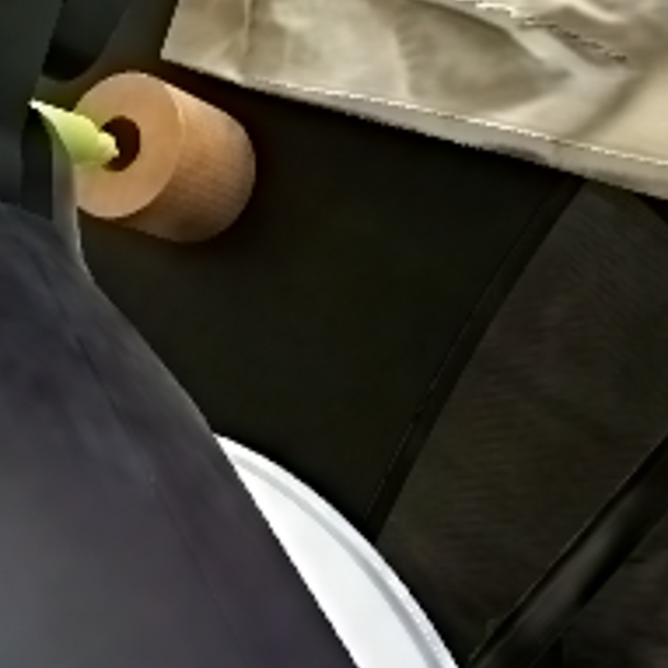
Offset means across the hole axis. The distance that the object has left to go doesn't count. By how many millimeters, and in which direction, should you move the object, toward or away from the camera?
2.7 mm away from the camera
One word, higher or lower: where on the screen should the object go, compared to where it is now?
higher
